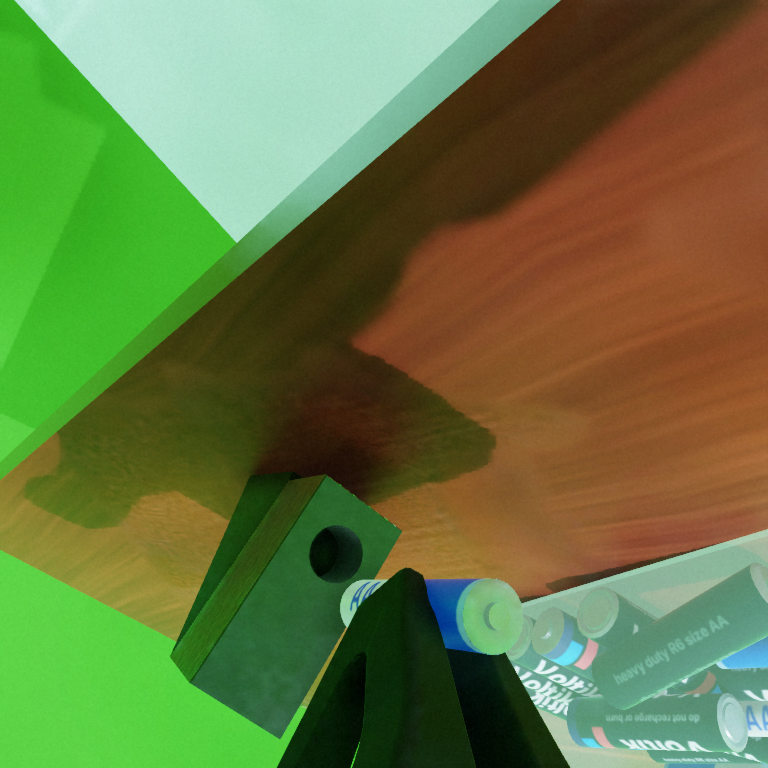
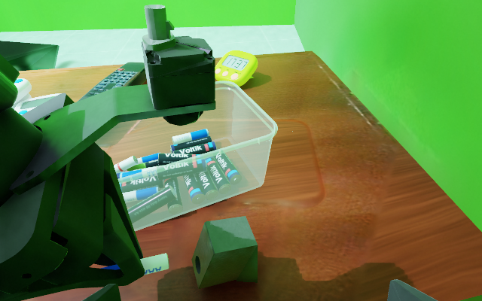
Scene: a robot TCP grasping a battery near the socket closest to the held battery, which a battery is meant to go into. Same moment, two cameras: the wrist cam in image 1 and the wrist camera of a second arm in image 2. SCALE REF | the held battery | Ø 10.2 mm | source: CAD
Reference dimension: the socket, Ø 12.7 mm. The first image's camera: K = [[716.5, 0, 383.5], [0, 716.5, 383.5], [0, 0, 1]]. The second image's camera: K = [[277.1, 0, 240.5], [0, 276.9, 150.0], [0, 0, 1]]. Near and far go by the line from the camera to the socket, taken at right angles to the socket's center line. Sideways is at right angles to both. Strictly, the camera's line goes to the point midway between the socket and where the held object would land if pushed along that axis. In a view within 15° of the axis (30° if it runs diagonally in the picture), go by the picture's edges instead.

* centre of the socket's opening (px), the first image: (336, 554)
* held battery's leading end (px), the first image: (363, 607)
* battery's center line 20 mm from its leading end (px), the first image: (412, 610)
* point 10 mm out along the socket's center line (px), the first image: (352, 556)
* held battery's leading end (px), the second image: (167, 260)
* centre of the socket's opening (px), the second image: (197, 264)
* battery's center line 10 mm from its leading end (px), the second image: (152, 264)
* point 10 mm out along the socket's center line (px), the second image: (184, 267)
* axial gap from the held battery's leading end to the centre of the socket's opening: 22.1 mm
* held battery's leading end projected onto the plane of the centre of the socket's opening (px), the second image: (199, 254)
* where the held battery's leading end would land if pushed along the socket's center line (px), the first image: (326, 596)

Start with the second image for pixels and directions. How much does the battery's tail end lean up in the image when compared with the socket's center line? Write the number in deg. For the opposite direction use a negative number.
-2

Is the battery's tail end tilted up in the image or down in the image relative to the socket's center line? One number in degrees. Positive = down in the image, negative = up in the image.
2

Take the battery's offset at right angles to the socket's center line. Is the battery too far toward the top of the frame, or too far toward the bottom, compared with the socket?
Too far toward the top

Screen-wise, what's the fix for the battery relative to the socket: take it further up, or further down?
Take it further down on the screen.

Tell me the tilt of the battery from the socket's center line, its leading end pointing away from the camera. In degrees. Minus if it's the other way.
-5

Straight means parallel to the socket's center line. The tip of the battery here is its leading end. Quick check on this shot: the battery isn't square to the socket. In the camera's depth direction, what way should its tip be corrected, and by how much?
Away from the camera, 5°

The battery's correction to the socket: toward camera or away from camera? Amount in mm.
Away from camera, 6.7 mm.

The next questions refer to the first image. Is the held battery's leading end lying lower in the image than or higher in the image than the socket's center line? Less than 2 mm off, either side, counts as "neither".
lower

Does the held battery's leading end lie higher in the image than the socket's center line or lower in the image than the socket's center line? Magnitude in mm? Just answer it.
9.3 mm lower

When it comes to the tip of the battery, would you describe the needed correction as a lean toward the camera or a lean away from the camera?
Away

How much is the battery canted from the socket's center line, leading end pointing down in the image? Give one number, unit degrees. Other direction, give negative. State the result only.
5
